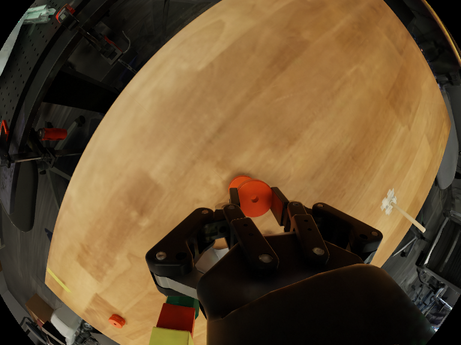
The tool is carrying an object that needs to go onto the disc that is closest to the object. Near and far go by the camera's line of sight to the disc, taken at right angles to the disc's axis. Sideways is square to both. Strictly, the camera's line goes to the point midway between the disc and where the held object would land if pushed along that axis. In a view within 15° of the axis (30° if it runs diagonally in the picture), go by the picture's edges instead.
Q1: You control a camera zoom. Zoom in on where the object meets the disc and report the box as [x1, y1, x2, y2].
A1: [210, 150, 310, 250]
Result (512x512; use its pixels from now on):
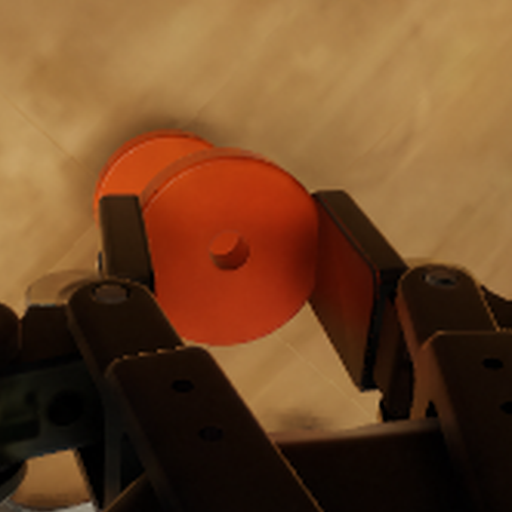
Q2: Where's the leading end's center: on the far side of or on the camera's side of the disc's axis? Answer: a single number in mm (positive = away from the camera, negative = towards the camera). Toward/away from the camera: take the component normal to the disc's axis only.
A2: -3
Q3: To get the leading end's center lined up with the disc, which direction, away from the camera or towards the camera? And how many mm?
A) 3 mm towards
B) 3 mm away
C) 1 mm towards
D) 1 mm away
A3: B
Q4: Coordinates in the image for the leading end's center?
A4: (220, 239)
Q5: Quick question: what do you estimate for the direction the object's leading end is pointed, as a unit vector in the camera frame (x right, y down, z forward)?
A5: [-0.05, -0.15, 0.99]
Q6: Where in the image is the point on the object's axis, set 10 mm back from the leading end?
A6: (229, 254)
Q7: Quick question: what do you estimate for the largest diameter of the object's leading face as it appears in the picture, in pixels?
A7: 190 px
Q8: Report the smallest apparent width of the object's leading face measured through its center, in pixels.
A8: 177 px
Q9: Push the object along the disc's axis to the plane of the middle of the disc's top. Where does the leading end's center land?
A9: (190, 188)
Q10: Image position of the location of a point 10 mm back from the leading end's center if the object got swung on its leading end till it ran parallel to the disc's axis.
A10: (229, 254)
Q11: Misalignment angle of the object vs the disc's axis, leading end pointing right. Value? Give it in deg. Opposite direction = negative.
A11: -0.3
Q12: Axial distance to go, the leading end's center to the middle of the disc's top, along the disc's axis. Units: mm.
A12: Unclear at this size: roughly 34 to 57 mm. A closer look would settle it.
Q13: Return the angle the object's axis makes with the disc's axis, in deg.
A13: 0.5 deg
